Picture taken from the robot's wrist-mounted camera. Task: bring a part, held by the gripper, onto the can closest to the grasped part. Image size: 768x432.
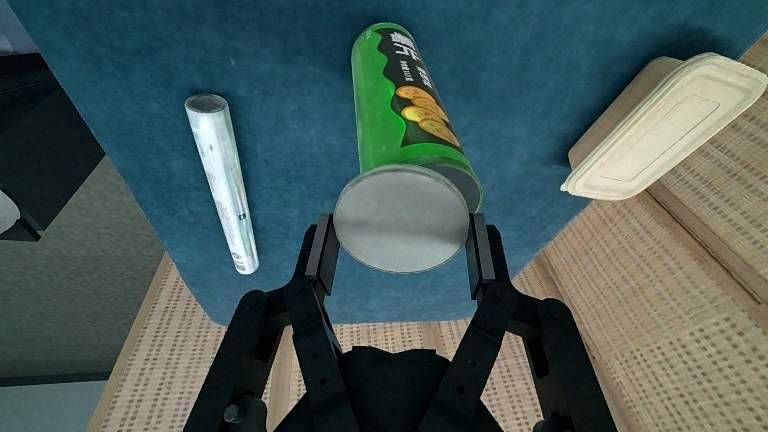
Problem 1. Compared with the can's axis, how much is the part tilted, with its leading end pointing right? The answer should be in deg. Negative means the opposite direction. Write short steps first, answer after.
Leading end at (400, 221)
10 mm back along its center line: (399, 234)
If it were straight, that would be at (403, 236)
The difference has a component of 2.9 px left
At about 1.97 px/mm, that's 2.9 / 1.97 = 1.5 mm
Its tail end leans asin(1.5 / 10) = 9° that way, so its leading end points right
Answer: 9
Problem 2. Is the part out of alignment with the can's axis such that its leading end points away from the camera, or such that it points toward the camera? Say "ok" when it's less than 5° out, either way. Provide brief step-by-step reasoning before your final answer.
If it were straight, the part would be seen about 52° from end-on
It's seen about 40° from end-on
Its tail end leans 52 - 40 = 12° toward the camera, so its leading end points away from the camera
Answer: Away
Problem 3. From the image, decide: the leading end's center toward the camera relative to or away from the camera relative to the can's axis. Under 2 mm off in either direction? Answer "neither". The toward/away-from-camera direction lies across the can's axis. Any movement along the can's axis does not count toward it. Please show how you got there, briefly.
Leading end at (400, 221), can at (422, 210)
Gap along the axis ≈ 9.3 mm
Pushed straight on, it lands at (398, 208)
Its miss has a component of 7.1 px toward the camera
Scale that way ≈ 1.16 px/mm
Offset = 7.1 / 1.16 = 6.1 mm
Answer: Toward
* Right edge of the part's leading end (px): (468, 213)
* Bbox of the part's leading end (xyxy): [335, 163, 468, 265]
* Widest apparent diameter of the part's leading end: 132 px
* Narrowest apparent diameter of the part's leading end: 101 px
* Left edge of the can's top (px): (364, 223)
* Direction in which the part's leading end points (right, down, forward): [0.08, -0.63, 0.77]
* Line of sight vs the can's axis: 50°
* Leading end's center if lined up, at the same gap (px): (425, 223)
